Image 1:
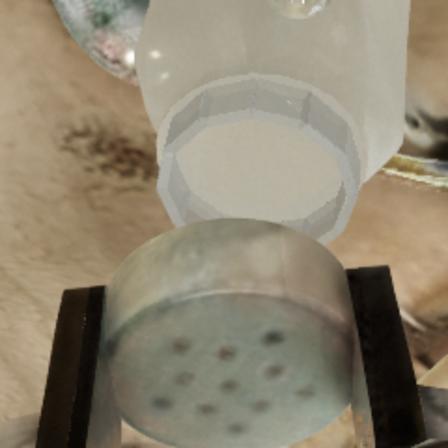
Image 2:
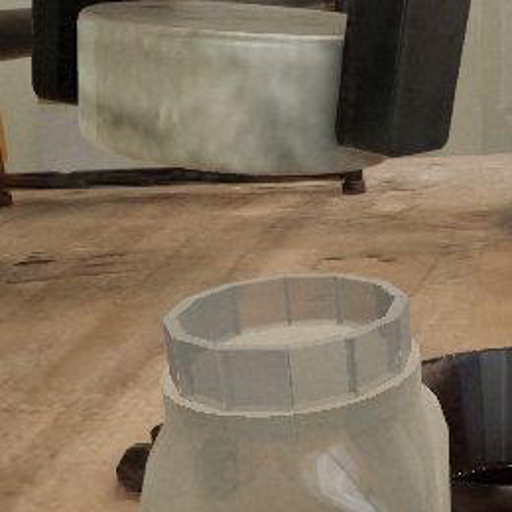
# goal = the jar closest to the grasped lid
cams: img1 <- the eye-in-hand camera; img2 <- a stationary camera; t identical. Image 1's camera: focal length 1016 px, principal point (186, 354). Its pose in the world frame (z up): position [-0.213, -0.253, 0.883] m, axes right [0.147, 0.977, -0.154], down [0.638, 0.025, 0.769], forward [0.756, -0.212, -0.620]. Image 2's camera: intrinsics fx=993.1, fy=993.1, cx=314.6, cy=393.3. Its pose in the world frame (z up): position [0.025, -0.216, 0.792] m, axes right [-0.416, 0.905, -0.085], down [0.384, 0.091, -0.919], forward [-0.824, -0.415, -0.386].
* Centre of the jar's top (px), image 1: (255, 192)
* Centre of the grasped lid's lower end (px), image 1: (227, 309)
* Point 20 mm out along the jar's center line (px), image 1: (241, 274)
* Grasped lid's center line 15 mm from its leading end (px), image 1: (230, 378)
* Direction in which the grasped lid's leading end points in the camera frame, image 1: [0.00, -0.74, 0.68]
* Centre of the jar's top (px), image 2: (285, 306)
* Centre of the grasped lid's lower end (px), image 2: (238, 142)
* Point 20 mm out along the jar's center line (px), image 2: (270, 166)
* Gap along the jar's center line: 24 mm
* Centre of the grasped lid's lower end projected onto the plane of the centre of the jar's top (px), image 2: (258, 314)
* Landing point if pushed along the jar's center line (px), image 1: (245, 209)
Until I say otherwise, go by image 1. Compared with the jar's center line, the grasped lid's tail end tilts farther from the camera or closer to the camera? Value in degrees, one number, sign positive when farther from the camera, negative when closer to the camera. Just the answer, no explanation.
-4
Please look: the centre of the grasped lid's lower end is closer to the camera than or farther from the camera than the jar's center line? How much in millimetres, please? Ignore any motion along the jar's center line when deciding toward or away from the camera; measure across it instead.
Farther, 4 mm
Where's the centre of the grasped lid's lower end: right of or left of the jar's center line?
Left
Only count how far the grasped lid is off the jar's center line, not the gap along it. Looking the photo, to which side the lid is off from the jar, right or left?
Left
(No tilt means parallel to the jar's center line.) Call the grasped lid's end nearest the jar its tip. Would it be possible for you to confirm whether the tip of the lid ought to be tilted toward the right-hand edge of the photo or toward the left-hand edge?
It ought to be tilted toward the right-hand edge.
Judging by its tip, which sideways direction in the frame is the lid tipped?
Left
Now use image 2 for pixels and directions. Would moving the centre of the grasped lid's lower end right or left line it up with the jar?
Right
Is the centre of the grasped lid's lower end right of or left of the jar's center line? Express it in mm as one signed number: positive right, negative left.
-4
